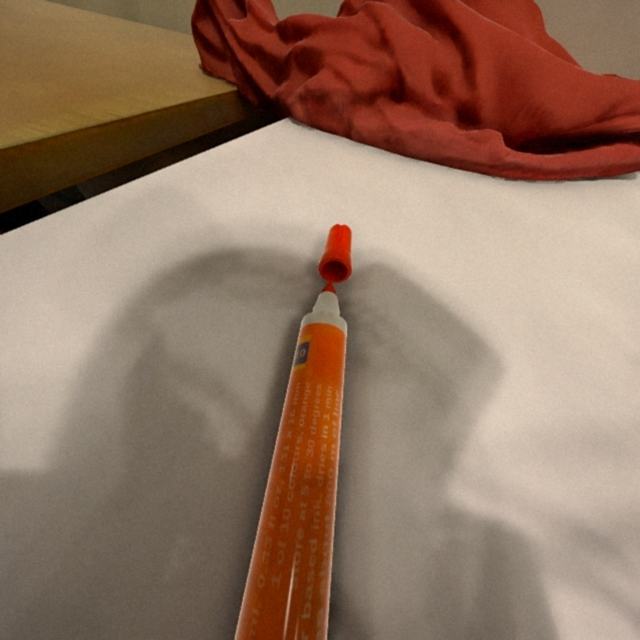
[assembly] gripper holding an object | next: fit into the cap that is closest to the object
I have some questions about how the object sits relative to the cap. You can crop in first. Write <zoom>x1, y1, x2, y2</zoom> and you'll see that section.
<zoom>270, 230, 390, 350</zoom>
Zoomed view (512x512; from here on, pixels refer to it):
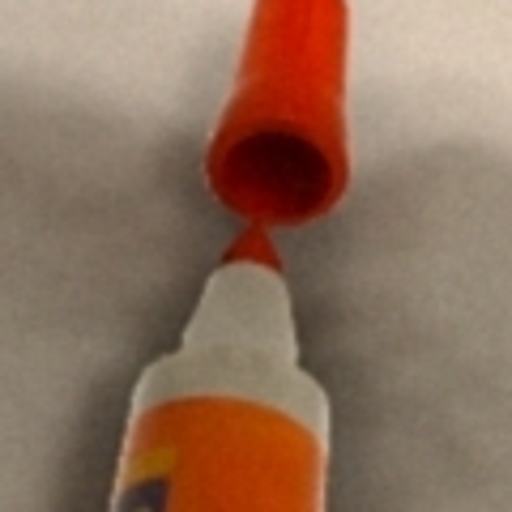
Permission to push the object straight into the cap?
Yes. It's lined up and straight, so guide it straight in.
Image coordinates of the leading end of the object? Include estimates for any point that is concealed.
[256, 225]
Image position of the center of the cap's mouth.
[275, 177]
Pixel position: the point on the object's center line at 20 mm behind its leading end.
[234, 387]
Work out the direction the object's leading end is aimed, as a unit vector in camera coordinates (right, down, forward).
[0.12, -0.80, 0.59]
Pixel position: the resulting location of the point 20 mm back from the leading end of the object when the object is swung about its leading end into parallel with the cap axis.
[230, 391]
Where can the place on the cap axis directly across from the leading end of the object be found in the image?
[270, 216]
